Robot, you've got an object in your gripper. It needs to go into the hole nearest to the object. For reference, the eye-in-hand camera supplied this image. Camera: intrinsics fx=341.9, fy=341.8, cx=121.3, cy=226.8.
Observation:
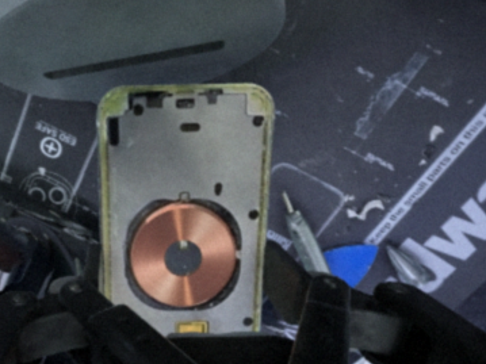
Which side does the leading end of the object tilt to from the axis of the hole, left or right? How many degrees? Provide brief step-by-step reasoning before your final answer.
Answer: Leading end at [185, 84]
50 mm back along its center line: [183, 202]
If it were straight, that would be at [195, 202]
The difference has a component of 12.0 px left
At about 2.29 px/mm, that's 12.0 / 2.29 = 5.2 mm
Its tail end leans asin(5.2 / 50) = 6° that way, so its leading end points right
So: right, 6°
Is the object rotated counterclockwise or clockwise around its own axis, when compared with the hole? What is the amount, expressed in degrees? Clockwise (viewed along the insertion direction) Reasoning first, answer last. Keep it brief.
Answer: Across its leading end, its midline runs from [113, 86] to [258, 83]
Matched to the hole, that would run from [114, 88] to [262, 81]
So it's rolled about 9° clockwise
So: clockwise, 9°
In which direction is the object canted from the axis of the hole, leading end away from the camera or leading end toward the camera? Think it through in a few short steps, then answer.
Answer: If it were straight, the object would be seen about 75° from end-on
It's seen about 79° from end-on
Its tail end leans 79 - 75 = 4° away from the camera, so its leading end points toward the camera
So: toward
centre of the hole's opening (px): [130, 61]
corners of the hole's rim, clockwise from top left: [40, 73], [226, 39], [223, 49], [49, 80]
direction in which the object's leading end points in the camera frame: [-0.02, -0.98, -0.20]
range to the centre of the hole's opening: 16.2 cm
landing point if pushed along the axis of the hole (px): [182, 53]
